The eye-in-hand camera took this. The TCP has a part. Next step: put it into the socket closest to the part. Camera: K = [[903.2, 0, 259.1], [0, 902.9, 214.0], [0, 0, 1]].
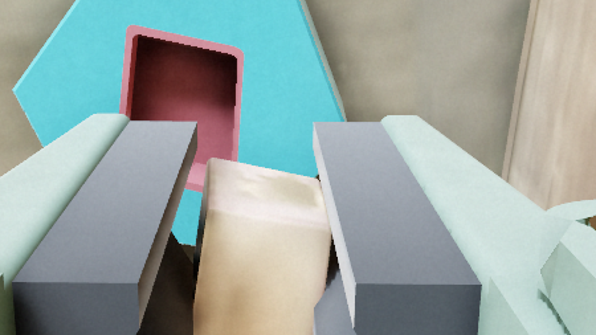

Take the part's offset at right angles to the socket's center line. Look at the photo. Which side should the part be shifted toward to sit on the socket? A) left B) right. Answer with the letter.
A
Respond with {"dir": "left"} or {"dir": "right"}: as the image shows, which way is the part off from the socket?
{"dir": "right"}
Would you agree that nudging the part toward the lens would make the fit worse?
No
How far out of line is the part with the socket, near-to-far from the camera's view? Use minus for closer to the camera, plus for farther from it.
+3.4 mm
